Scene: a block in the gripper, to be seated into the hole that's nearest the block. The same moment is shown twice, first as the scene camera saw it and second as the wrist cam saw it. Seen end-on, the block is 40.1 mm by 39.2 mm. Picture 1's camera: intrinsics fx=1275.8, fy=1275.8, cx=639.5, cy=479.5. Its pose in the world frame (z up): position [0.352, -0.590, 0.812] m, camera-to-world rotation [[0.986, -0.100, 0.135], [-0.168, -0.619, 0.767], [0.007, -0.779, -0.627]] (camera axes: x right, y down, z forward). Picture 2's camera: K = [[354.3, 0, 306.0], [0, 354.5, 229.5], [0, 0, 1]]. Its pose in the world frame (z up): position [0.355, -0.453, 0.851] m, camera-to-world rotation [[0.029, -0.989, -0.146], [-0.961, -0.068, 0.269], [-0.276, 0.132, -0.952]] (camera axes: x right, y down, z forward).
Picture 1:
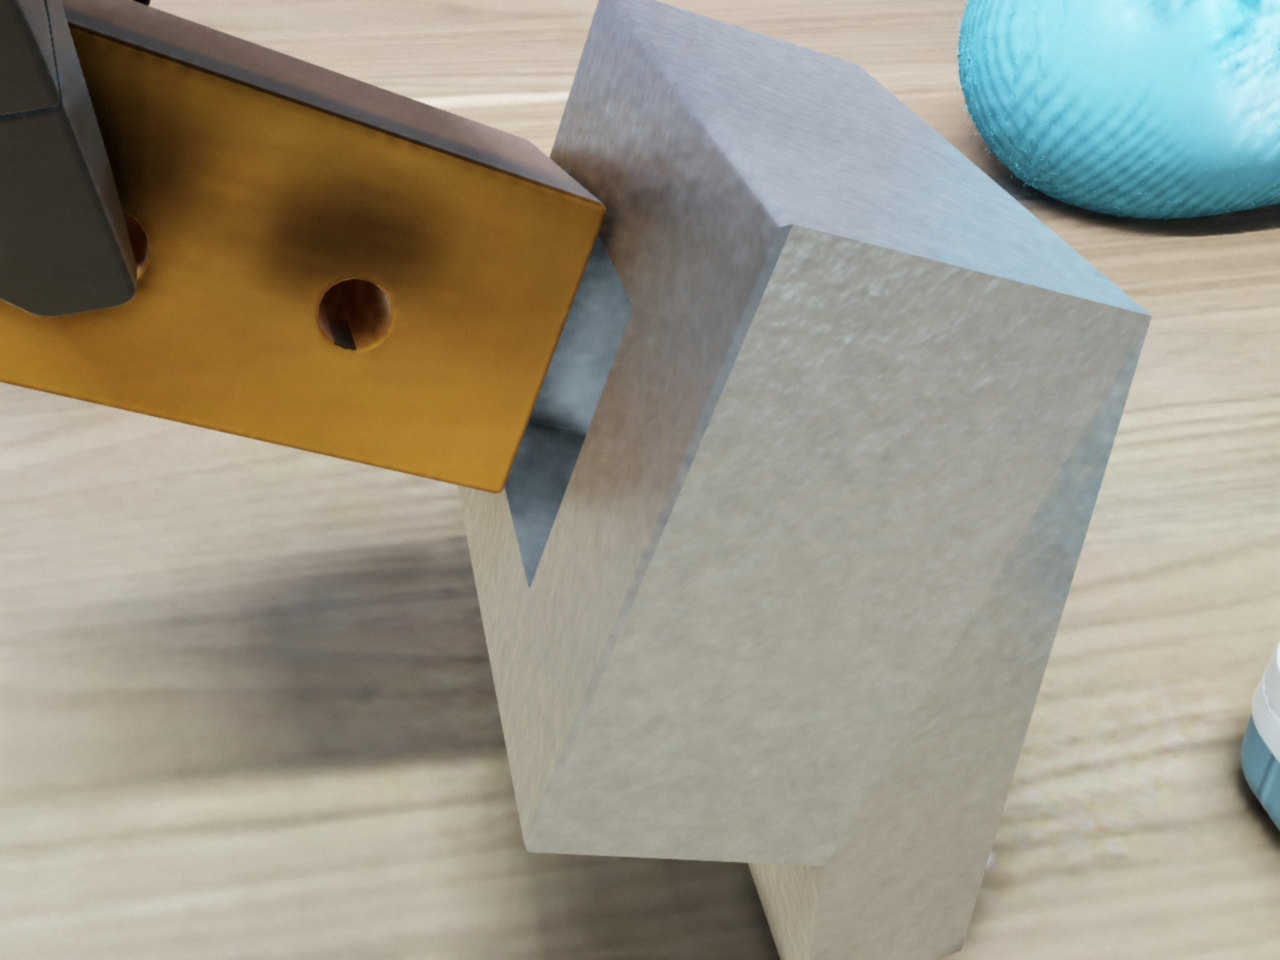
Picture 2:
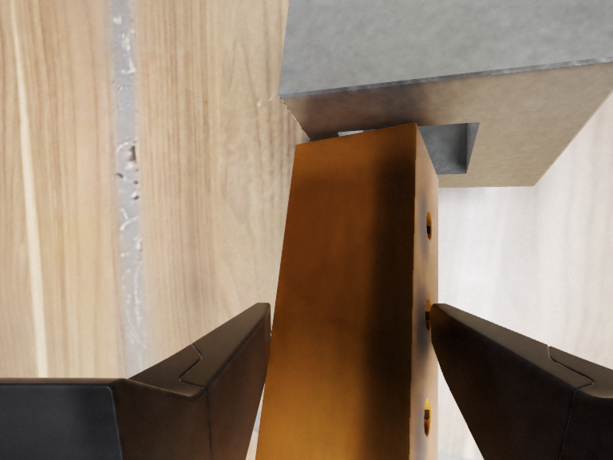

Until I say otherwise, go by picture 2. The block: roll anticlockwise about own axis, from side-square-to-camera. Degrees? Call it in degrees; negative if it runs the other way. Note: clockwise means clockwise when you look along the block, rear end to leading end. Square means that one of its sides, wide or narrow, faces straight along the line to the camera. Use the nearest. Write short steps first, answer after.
Across its leading end, its midline runs from [320, 168] to [429, 153]
Square to the camera, that would run from [315, 160] to [429, 163]
So it's rolled about 20° anticlockwise
So: 20

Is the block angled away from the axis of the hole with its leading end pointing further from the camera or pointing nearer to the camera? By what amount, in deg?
further, 5°

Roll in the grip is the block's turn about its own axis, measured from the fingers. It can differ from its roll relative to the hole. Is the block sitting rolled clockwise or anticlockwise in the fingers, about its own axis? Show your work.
Across its leading end, its midline runs from [320, 168] to [429, 153]
Square in the fingers, that would run from [314, 156] to [426, 167]
So it's rolled about 28° anticlockwise
So: anticlockwise

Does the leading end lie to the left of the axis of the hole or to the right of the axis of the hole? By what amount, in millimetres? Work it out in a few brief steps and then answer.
Leading end at [370, 161], hole at [407, 155]
Gap along the axis ≈ 2.9 mm
Pushed straight in, it lands at [371, 154]
Its miss has a component of 36.9 px to the left
Scale that way ≈ 2.88 px/mm
Offset = 36.9 / 2.88 = 12.8 mm
So: left, 12.8 mm

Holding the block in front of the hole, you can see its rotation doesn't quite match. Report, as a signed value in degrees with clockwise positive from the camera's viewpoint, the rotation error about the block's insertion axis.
-10 degrees

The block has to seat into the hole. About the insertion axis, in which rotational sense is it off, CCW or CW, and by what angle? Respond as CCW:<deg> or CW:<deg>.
CCW:10

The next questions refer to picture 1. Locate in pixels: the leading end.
[518, 307]

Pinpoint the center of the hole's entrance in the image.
[549, 371]

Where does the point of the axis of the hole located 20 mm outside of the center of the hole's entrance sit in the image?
[397, 341]

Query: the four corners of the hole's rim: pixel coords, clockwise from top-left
[567, 168], [633, 307], [529, 590], [487, 417]

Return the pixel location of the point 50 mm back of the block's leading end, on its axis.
[135, 195]

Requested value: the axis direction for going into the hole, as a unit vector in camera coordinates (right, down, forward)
[0.92, 0.15, 0.36]

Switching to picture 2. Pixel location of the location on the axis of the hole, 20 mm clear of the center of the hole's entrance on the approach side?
[405, 209]

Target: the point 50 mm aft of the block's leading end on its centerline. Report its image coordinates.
[361, 303]

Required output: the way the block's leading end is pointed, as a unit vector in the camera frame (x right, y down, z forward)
[0.11, -0.95, 0.28]

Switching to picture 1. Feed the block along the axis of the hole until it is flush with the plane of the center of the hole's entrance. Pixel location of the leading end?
[538, 311]

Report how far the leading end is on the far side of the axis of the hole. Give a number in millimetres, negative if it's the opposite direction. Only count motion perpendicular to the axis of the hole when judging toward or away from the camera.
10.4

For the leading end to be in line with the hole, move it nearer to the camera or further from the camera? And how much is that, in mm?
nearer, 10.4 mm
